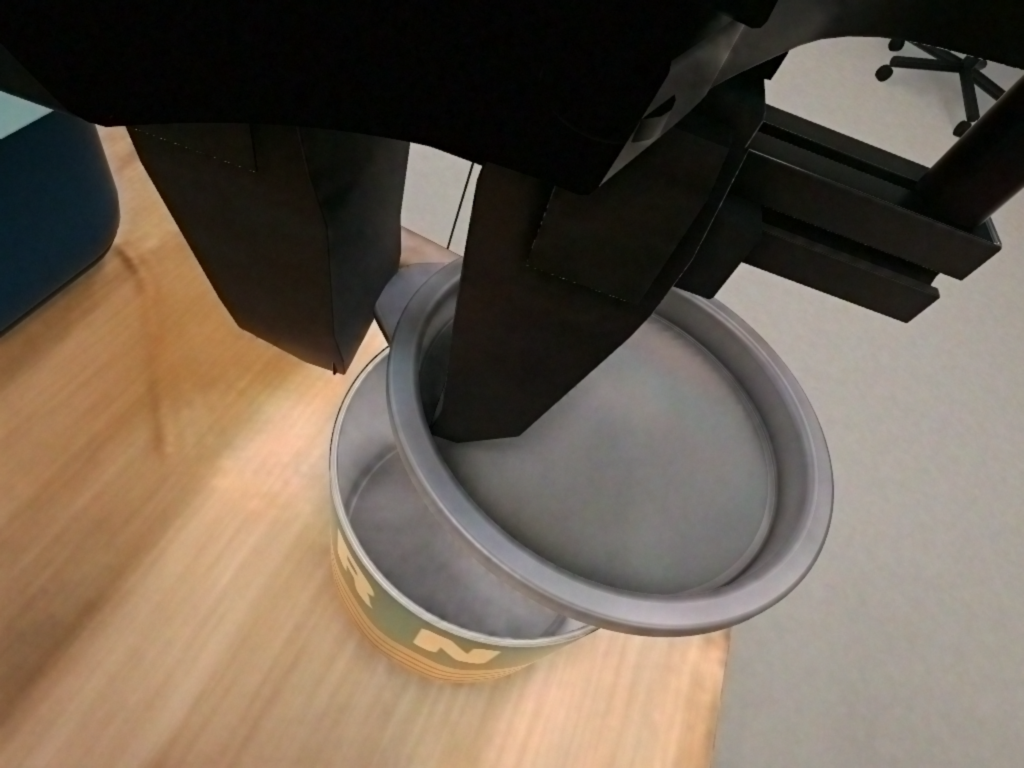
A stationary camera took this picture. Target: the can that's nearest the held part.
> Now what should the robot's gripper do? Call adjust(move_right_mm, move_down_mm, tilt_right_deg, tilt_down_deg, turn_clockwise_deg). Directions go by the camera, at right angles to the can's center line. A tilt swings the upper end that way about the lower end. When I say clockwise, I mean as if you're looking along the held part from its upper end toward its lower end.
adjust(-8.7, -2.7, -1, 6, 0)
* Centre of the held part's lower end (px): (599, 423)
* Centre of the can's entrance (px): (514, 455)
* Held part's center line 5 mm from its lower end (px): (612, 404)
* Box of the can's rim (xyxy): [339, 321, 670, 637]
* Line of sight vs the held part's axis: 42 degrees
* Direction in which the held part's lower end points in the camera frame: [-0.26, 0.61, 0.75]
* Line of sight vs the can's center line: 30 degrees
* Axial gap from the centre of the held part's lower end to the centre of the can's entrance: 19.4 mm
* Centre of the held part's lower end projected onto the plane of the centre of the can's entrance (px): (560, 473)
